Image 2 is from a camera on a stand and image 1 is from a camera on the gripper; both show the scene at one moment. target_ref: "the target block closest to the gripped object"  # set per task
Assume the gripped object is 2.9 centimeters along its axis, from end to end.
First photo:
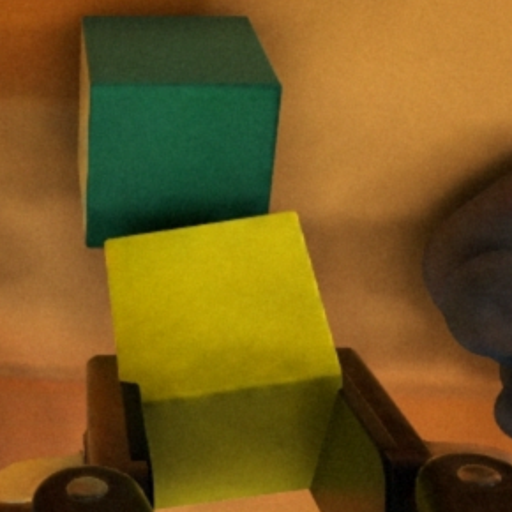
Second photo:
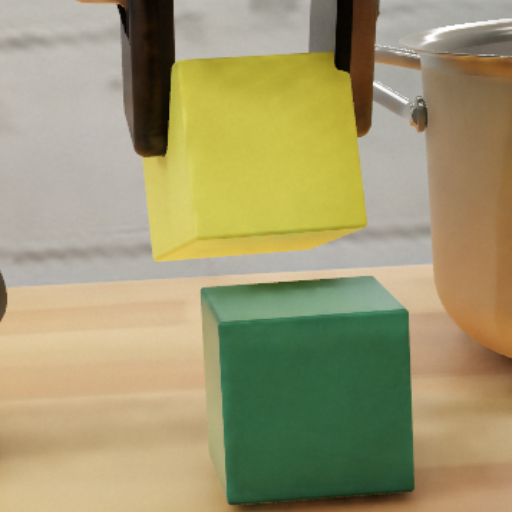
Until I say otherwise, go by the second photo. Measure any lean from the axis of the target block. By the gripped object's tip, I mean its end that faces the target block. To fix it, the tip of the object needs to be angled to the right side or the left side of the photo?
It needs to be angled to the left side.

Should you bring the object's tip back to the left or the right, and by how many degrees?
The left, 4°

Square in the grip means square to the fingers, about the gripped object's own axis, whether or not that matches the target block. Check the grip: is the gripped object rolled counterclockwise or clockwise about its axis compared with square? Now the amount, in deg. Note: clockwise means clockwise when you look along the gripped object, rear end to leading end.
Counterclockwise, 10°

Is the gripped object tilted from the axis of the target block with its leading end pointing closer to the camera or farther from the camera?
Closer

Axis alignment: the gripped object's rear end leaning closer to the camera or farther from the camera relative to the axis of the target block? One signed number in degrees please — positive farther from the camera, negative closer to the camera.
16

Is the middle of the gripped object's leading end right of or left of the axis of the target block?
Left

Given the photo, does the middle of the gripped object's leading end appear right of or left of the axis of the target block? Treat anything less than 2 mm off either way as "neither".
Left

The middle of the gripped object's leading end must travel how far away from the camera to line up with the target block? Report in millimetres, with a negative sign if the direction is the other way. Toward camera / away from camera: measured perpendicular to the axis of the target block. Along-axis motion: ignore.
-16

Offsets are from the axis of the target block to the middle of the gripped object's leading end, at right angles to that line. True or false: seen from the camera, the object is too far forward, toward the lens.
False

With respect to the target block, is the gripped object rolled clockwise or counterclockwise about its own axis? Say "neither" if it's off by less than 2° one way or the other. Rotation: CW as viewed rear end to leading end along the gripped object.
Counterclockwise
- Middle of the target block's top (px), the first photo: (181, 170)
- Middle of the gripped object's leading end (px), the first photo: (206, 282)
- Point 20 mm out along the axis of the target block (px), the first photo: (199, 240)
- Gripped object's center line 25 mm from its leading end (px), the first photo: (233, 421)
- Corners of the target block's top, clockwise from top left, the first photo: (89, 84), (284, 84), (266, 250), (84, 250)
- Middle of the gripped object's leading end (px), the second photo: (257, 245)
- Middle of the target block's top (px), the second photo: (300, 297)
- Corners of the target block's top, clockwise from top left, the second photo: (198, 286), (375, 274), (410, 309), (217, 322)
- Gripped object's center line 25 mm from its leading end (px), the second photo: (240, 98)
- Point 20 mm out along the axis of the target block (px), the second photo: (294, 172)
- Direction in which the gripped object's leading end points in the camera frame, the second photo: [0.10, 0.99, -0.10]
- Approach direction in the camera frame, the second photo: [0.06, 0.98, 0.18]
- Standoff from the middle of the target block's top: 6 mm
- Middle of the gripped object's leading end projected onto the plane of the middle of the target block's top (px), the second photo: (259, 279)
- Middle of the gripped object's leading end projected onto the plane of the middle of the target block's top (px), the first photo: (201, 262)
